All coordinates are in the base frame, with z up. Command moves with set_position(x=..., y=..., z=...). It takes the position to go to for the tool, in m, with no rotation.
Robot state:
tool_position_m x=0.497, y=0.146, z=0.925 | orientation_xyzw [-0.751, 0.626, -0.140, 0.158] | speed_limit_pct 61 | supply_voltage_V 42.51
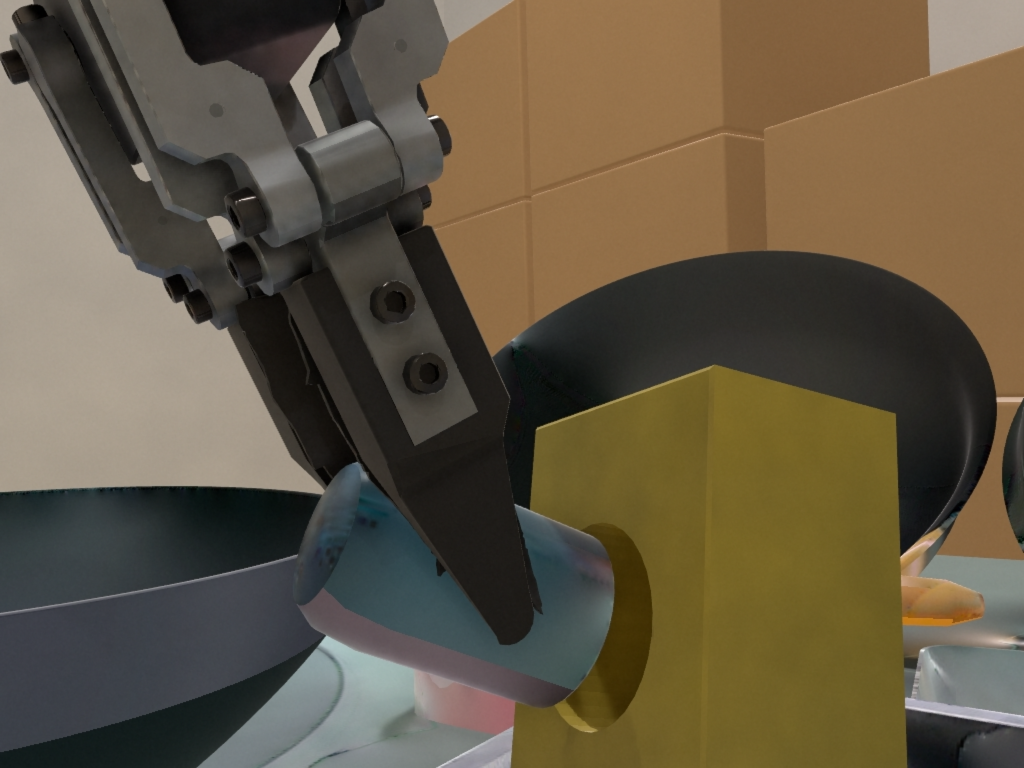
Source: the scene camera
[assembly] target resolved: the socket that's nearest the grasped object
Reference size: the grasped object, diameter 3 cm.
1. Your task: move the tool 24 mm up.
set_position(x=0.497, y=0.146, z=0.949)

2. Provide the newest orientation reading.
[-0.751, 0.626, -0.140, 0.158]
